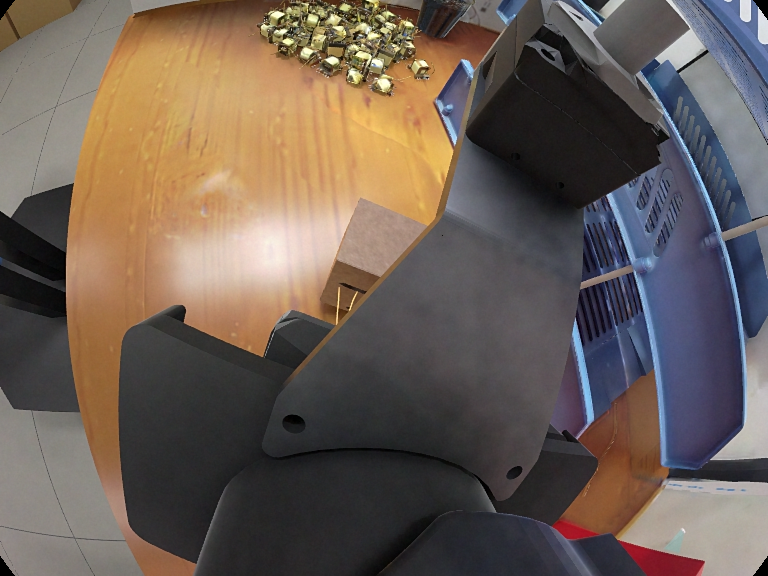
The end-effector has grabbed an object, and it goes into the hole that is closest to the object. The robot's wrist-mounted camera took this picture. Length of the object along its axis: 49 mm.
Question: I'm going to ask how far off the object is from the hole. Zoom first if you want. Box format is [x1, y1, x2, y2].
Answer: [310, 240, 410, 340]
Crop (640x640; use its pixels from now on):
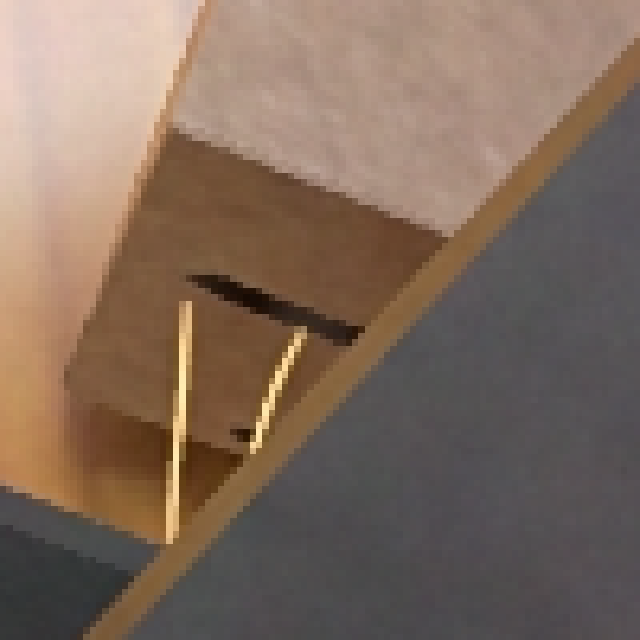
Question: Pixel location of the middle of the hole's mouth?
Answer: (317, 324)
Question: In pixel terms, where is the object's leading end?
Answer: (314, 332)
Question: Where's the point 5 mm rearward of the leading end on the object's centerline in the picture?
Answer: (301, 380)
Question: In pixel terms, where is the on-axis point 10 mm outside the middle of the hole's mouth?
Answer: (286, 426)
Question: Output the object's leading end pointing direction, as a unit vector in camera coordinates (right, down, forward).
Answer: [0.17, -0.78, 0.60]
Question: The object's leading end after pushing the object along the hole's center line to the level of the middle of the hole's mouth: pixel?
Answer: (318, 321)
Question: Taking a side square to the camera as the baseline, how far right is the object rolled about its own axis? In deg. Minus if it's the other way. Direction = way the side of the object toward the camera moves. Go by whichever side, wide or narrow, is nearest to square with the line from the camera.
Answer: -5
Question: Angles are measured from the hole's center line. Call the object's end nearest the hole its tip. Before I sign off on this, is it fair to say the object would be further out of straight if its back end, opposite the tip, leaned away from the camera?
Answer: No
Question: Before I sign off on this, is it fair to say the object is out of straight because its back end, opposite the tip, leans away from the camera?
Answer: No
